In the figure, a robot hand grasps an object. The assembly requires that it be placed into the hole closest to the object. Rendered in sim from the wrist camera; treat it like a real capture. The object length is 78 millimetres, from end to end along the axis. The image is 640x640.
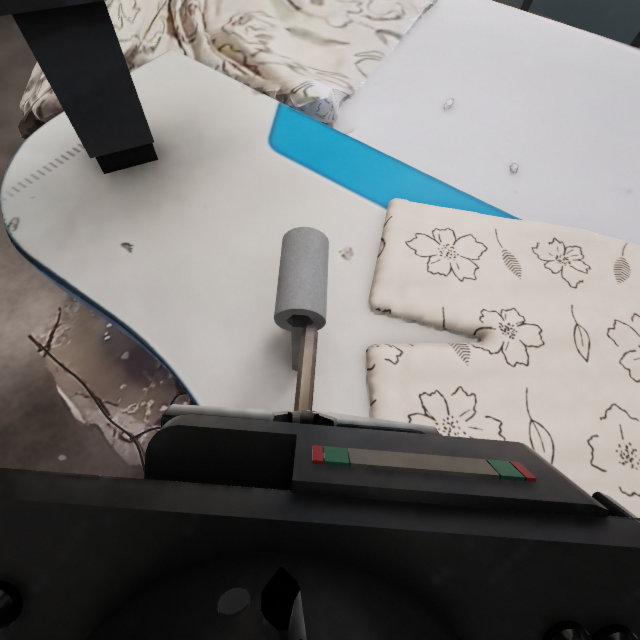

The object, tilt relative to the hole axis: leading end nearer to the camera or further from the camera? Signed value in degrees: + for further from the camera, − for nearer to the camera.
1
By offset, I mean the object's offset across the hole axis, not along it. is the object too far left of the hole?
no
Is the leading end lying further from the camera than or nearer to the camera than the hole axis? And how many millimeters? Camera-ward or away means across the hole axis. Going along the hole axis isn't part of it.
2.3 mm further
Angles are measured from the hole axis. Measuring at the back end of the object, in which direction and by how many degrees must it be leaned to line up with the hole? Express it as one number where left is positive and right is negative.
-2°
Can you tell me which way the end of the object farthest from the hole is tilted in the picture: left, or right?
Left
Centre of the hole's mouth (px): (300, 321)
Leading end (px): (310, 327)
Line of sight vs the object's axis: 62°
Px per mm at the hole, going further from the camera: 1.1
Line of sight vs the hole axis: 62°
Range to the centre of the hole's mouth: 15.8 cm
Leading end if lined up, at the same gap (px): (299, 324)
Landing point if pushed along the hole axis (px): (310, 324)
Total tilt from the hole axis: 2°
